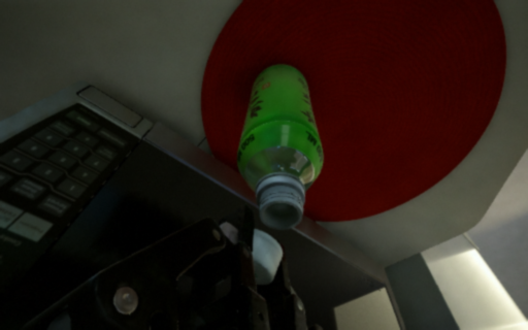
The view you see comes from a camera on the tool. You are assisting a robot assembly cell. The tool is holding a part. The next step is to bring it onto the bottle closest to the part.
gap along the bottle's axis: 9.8 mm
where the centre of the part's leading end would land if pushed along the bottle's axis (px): [260, 230]
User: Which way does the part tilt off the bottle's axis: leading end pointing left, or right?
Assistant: right
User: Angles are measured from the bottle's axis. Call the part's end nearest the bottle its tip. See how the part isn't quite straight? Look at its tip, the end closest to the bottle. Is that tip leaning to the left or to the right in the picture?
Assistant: Right
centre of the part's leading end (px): [259, 243]
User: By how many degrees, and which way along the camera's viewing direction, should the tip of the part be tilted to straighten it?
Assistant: 5° away from the camera
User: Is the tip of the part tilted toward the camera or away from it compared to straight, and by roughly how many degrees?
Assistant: Toward the camera, 5°
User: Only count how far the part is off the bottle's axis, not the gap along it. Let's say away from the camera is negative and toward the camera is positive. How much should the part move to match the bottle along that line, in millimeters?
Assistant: +13.5 mm
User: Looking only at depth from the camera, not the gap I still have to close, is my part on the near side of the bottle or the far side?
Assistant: It's on the far side.
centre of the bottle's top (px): [280, 216]
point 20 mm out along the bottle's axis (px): [280, 245]
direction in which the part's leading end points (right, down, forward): [0.37, -0.61, 0.70]
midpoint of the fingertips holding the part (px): [252, 233]
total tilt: 20 degrees
